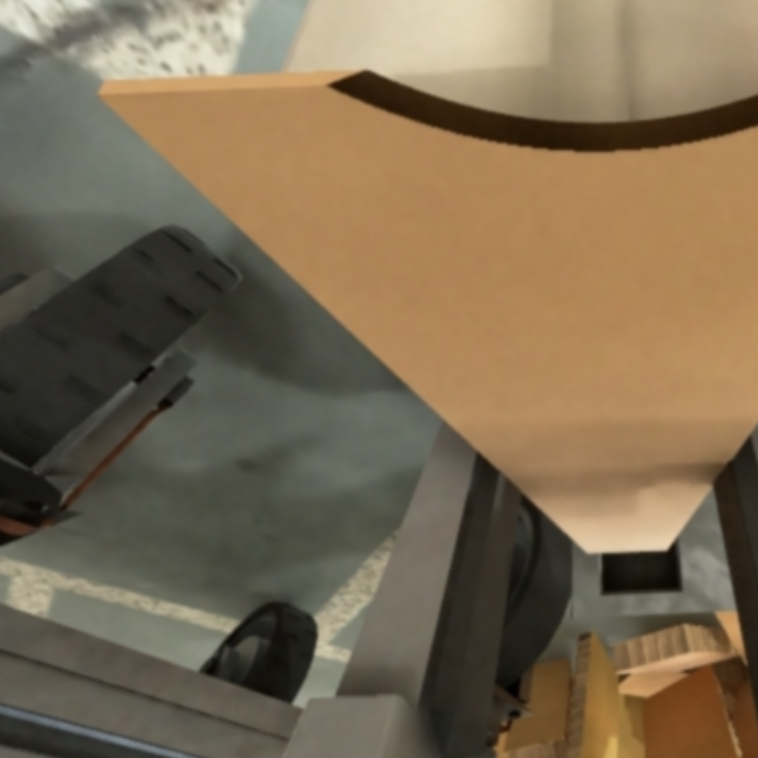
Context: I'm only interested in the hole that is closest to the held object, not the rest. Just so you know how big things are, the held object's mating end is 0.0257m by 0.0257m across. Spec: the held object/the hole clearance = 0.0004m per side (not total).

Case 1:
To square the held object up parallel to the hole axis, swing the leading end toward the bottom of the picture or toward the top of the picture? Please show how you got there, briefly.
Leading end at (625, 510)
50 mm back along its center line: (623, 481)
If it were straight, that would be at (625, 497)
The difference has a component of 16.7 px toward the top of the picture
At about 4.19 px/mm, that's 16.7 / 4.19 = 4.0 mm
Its tail end leans asin(4.0 / 50) = 5° that way, so its leading end points toward the bottom of the picture
So: up
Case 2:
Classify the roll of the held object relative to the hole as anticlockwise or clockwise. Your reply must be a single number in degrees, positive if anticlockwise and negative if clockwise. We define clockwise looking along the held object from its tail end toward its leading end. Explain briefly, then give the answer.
Across its leading end, its midline runs from (587, 511) to (664, 508)
Matched to the hole, that would run from (587, 511) to (664, 508)
So it's rolled about 0°
So: 0
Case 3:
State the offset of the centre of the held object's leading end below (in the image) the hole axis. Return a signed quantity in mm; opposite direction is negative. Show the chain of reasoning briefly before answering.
Leading end at (625, 510), hole at (639, 548)
Gap along the axis ≈ 1.4 mm
Pushed straight in, it lands at (625, 510)
Its miss has a component of 38.2 px toward the top of the picture
Scale that way ≈ 3.23 px/mm
Offset = 38.2 / 3.23 = 11.8 mm
So: -11.8
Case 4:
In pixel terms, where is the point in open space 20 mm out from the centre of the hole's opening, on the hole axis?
(640, 549)
